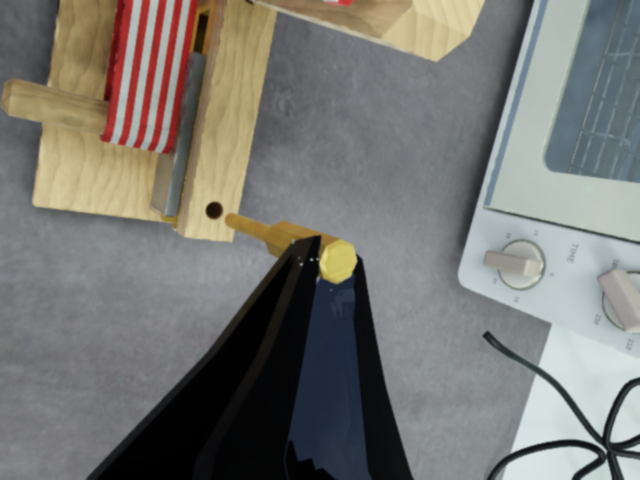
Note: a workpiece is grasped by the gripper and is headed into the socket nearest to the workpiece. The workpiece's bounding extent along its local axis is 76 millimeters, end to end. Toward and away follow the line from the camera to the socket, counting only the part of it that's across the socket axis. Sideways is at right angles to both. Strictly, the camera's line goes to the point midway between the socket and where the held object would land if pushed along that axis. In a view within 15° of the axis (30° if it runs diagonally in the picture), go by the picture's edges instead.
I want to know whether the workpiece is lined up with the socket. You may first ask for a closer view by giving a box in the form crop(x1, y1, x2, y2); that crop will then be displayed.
crop(170, 170, 270, 270)
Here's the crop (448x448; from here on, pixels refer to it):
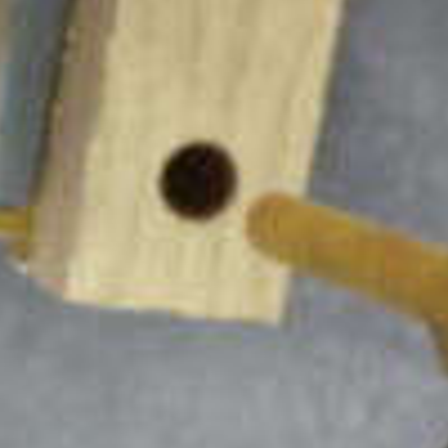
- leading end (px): [271, 223]
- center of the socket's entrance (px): [199, 181]
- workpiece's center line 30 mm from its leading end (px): [422, 281]
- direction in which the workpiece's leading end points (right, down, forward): [-0.54, -0.18, 0.82]
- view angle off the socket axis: 22°
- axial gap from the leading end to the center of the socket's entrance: 18 mm
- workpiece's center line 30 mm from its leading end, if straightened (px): [415, 302]
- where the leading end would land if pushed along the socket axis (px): [200, 184]
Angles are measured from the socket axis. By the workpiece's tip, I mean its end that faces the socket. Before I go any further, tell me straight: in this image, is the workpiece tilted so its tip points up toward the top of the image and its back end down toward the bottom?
No
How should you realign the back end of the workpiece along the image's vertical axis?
Tilt it down
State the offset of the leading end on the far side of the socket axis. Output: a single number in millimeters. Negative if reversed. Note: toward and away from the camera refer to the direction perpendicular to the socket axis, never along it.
0
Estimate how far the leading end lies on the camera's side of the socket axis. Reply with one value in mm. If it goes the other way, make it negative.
0
